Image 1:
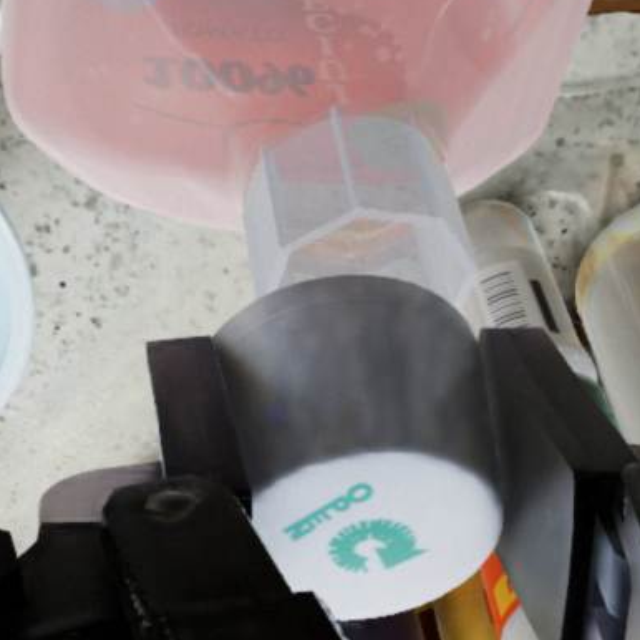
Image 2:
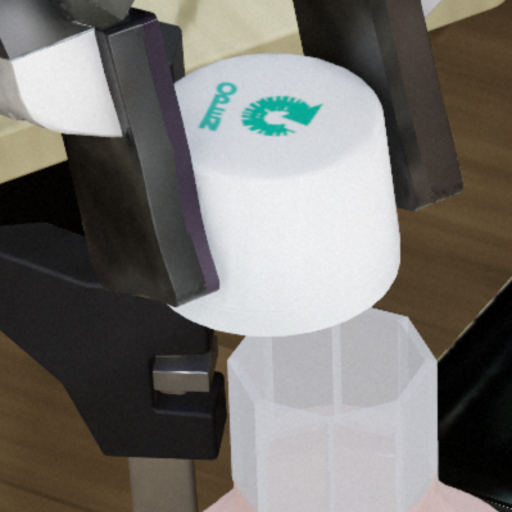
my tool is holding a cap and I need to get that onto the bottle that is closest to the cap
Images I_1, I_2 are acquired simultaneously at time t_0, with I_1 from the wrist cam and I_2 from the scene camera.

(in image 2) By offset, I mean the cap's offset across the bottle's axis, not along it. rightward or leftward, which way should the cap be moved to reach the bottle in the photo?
rightward

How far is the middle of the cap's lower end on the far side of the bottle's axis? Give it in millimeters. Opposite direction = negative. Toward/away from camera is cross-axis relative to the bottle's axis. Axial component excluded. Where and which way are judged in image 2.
-1.2

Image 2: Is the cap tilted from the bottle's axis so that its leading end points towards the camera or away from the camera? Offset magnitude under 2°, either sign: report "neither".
neither
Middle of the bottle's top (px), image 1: [367, 292]
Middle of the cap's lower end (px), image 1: [335, 379]
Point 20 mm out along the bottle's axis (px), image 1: [395, 410]
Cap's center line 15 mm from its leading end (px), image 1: [353, 479]
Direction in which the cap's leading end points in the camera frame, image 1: [-0.06, -0.73, 0.68]
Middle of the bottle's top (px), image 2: [331, 360]
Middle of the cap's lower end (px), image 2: [273, 262]
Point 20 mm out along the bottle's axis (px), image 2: [328, 237]
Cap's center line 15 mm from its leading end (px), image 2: [269, 167]
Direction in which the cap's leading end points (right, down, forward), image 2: [0.06, 0.79, 0.61]
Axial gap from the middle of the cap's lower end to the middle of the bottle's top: 17.2 mm
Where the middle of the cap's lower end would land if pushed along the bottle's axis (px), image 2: [277, 367]
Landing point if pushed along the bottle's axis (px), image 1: [314, 278]
